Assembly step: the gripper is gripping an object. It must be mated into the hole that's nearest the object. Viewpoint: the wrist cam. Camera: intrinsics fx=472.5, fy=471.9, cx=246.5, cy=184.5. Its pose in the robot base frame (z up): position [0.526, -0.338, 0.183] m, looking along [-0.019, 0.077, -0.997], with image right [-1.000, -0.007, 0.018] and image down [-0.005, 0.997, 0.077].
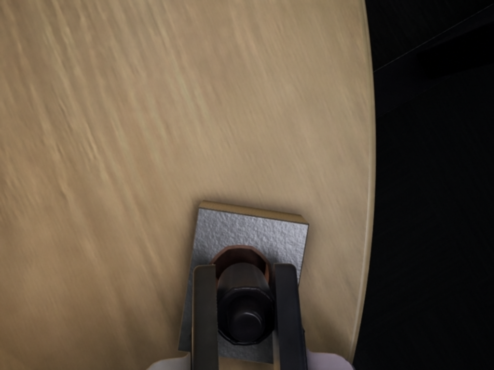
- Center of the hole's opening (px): [239, 276]
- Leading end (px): [242, 285]
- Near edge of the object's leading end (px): [241, 262]
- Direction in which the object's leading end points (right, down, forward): [-0.06, -0.19, 0.98]
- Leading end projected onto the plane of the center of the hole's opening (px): [241, 278]
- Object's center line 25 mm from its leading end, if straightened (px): [242, 311]
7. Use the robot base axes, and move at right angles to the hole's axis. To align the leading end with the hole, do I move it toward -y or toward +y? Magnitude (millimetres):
-y, 0.5 mm
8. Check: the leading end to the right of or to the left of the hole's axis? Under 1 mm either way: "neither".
neither
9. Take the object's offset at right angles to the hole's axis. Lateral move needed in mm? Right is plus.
-0.7 mm
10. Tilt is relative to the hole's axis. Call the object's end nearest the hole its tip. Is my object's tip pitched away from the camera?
No.
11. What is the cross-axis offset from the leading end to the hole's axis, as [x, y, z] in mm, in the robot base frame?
[0.8, -0.5, 0.0]
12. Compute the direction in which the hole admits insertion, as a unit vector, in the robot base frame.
[0.00, 0.00, -1.00]
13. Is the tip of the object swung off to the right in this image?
No.
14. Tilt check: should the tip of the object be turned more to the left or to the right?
right
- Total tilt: 7 degrees
